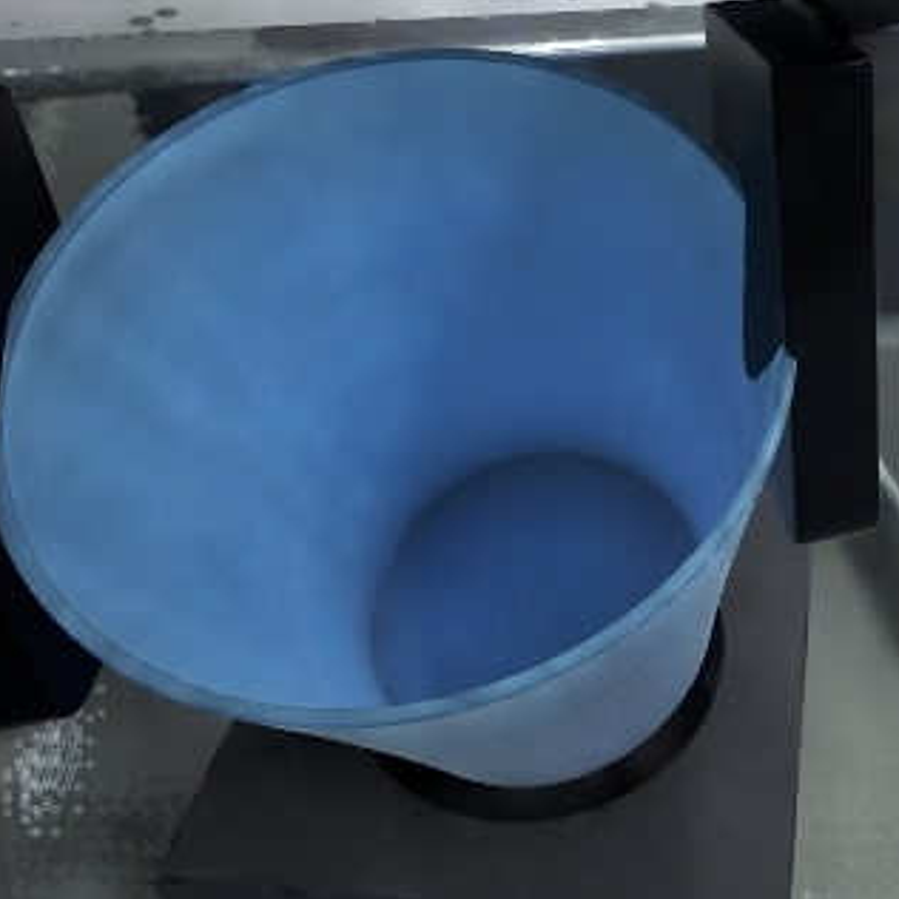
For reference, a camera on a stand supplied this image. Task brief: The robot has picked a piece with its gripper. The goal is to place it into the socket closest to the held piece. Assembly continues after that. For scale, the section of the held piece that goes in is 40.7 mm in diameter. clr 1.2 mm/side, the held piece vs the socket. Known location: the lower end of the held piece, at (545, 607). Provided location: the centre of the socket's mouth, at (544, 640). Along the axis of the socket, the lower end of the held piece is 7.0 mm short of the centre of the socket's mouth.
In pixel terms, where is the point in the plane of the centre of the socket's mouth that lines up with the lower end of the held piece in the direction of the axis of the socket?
(544, 640)

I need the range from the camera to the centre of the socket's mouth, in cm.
14.2 cm

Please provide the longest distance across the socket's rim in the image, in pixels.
382

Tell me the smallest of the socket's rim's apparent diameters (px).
317

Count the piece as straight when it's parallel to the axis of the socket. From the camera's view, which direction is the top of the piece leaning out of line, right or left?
Left

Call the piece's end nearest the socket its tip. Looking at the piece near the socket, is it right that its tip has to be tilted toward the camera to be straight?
Yes

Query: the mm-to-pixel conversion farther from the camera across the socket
7.5

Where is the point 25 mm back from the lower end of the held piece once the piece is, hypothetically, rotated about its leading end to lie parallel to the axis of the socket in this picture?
(547, 466)

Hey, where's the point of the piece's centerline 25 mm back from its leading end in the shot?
(513, 537)
